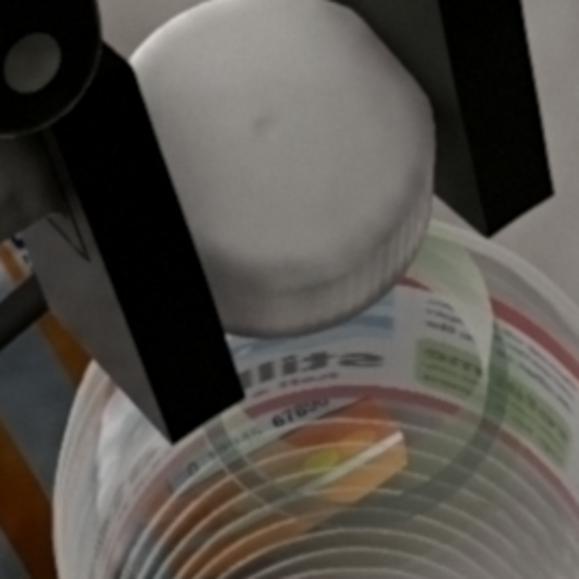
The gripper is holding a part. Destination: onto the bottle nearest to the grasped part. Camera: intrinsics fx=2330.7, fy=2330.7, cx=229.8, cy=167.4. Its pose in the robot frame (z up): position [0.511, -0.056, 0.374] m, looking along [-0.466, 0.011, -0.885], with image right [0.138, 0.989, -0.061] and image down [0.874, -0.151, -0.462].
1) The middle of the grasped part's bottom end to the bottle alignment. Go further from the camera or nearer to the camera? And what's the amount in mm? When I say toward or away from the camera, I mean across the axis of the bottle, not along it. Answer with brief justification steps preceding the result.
Bottom at (270, 190), bottle at (350, 372)
Gap along the axis ≈ 17.0 mm
Pushed straight on, it lands at (278, 275)
Its miss has a component of 101.2 px further from the camera
Scale that way ≈ 10.28 px/mm
Offset = 101.2 / 10.28 = 9.8 mm
Answer: nearer, 9.8 mm
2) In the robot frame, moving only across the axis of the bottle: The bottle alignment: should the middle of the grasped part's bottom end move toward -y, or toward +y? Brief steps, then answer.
Move to the right ≈ 5.8 mm, along [0.09, 1.00, 0.00]
Move further from the camera ≈ -9.8 mm, along [-1.00, 0.09, 0.00]
y: 5.8 × 1.0 + -9.8 × 0.09 = 4.9 mm
Answer: +y
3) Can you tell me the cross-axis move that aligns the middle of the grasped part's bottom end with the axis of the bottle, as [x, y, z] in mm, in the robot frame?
[10.3, 4.9, 0.0]
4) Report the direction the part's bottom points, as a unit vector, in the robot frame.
[0.00, -0.03, -1.00]
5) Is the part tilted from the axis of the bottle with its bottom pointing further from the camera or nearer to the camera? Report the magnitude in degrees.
0°
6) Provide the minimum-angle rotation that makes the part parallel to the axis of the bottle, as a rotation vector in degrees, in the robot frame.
[2, 0, 0]
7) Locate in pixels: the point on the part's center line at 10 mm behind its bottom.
(268, 133)
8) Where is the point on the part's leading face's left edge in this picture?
(108, 199)
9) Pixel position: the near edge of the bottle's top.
(362, 524)
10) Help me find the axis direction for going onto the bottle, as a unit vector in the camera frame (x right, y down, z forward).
[0.06, 0.46, 0.88]
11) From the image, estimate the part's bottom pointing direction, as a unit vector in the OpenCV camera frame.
[0.03, 0.47, 0.88]
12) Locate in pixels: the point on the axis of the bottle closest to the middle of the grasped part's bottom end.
(347, 292)
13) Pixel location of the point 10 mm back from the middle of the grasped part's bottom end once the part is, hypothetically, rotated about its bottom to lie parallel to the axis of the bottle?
(264, 133)
